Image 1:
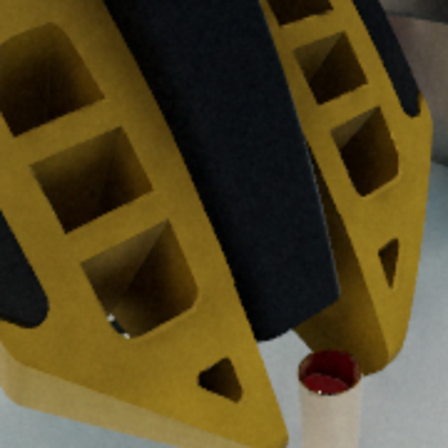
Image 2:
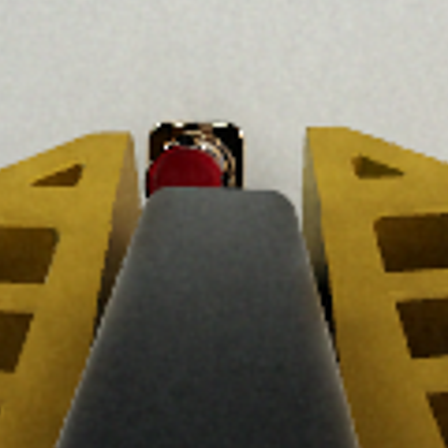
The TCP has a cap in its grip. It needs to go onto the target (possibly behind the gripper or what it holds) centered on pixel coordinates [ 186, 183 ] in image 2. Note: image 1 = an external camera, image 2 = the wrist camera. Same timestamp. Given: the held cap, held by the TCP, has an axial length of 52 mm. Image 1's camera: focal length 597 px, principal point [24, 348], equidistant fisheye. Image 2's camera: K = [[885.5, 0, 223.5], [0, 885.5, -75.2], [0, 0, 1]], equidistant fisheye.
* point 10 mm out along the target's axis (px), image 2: [182, 189]
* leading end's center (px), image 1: [271, 303]
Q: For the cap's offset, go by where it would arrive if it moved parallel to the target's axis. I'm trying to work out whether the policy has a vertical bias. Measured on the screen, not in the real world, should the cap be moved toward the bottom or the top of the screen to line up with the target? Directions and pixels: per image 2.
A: Top
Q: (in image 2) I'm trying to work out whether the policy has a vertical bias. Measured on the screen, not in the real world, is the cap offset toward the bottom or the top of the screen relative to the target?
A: Bottom
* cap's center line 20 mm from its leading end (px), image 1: [230, 157]
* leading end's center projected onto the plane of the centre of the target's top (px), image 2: [218, 248]
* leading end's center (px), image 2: [218, 260]
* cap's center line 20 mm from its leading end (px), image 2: [214, 346]
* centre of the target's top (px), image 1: [329, 370]
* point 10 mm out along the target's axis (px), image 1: [327, 312]
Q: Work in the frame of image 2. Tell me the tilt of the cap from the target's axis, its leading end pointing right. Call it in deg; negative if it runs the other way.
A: 1
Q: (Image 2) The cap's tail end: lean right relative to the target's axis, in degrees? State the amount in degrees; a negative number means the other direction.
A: -1
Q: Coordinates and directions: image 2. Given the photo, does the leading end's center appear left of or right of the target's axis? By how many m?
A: 0.0034 m right
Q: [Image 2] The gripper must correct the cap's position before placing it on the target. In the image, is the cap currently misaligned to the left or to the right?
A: To the right
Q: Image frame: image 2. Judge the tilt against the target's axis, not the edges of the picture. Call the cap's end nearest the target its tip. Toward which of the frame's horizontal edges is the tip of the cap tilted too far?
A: Toward the top edge
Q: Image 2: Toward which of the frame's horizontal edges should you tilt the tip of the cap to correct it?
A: Toward the bottom edge
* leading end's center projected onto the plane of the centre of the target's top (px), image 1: [278, 358]
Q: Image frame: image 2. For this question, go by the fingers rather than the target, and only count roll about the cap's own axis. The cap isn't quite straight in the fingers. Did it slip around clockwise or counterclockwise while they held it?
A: It slipped around clockwise, 3 degrees.
